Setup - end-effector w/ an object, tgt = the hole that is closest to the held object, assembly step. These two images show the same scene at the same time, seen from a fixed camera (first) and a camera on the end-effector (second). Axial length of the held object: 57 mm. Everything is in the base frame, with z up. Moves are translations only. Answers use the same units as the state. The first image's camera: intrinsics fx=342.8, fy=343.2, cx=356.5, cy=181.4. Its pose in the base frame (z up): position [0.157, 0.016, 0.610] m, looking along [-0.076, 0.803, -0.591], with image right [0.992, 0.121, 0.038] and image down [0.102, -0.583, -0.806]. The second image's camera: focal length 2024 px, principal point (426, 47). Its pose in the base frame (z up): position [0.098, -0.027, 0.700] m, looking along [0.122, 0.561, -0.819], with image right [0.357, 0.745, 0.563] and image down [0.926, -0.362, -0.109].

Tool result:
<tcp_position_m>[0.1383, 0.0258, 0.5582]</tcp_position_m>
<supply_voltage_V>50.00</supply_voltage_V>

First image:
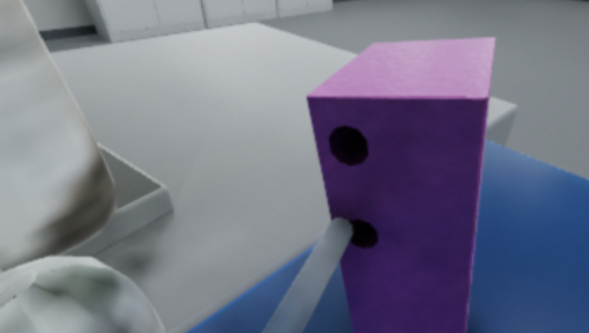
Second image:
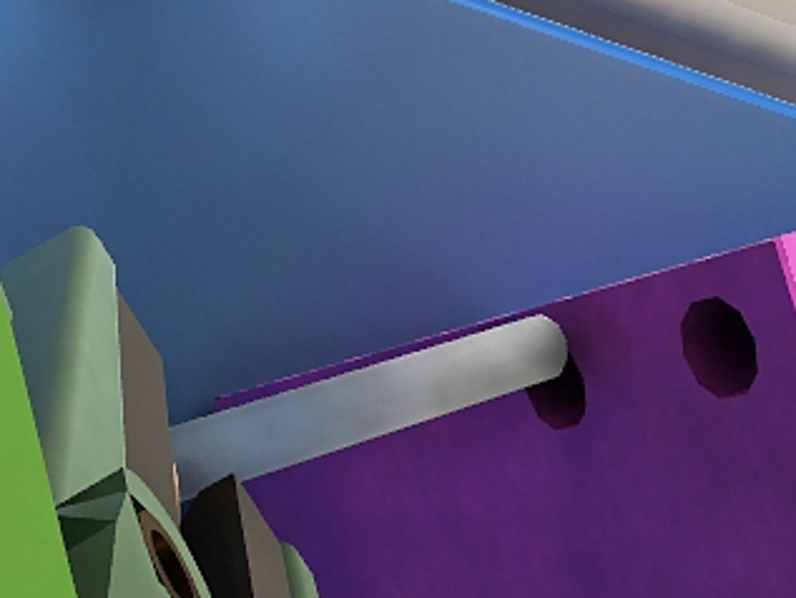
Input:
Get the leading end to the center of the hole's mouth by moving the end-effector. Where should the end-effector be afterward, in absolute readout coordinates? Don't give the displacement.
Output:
[0.1426, 0.0261, 0.5558]
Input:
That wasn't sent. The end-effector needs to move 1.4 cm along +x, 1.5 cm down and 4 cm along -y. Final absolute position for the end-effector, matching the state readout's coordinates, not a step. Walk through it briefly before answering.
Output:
Now at [0.1383, 0.0258, 0.5582]
Move by [0.0140, -0.0400, -0.0150]
x: 0.1383 + 0.0140 = 0.1523
y: 0.0258 - 0.0400 = -0.0142
z: 0.5582 - 0.0150 = 0.5432
Final answer: [0.1523, -0.0142, 0.5432]
